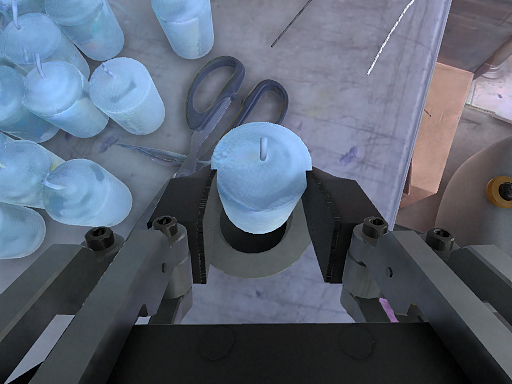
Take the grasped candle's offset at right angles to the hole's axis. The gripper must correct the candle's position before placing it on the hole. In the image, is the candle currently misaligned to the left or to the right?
To the right

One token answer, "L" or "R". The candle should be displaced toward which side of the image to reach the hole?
L

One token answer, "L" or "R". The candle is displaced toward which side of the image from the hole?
R

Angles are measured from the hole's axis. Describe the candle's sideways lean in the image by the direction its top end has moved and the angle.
Right, 2°

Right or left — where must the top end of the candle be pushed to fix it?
It must be pushed to the left.

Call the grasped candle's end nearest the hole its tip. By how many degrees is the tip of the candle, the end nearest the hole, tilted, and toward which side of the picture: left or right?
2° to the left

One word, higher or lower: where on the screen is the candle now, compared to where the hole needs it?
higher

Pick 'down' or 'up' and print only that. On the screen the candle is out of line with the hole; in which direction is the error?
up

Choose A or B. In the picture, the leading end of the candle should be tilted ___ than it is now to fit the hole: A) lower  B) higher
B

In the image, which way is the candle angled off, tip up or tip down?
Tip down

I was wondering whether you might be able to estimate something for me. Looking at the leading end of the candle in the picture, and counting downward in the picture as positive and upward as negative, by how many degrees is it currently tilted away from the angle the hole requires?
+11°
